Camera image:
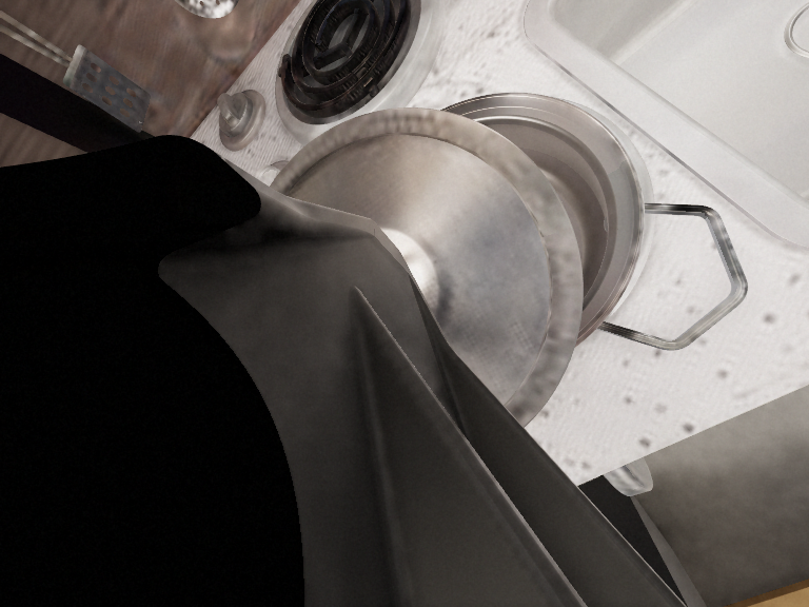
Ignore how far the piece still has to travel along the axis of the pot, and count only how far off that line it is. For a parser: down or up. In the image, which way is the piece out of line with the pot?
down

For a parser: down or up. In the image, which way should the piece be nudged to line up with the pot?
up

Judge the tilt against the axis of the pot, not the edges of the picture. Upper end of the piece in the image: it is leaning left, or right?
right

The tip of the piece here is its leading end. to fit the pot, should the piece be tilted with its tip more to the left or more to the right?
right

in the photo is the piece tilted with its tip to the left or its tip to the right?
left

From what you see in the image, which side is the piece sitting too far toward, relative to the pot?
The left

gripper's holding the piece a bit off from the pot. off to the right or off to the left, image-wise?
to the left

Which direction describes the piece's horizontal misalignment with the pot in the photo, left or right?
Left

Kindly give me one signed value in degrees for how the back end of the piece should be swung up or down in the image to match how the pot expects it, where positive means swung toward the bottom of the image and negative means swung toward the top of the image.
-13°

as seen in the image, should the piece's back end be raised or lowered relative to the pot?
it should be raised.

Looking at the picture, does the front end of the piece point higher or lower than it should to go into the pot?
higher
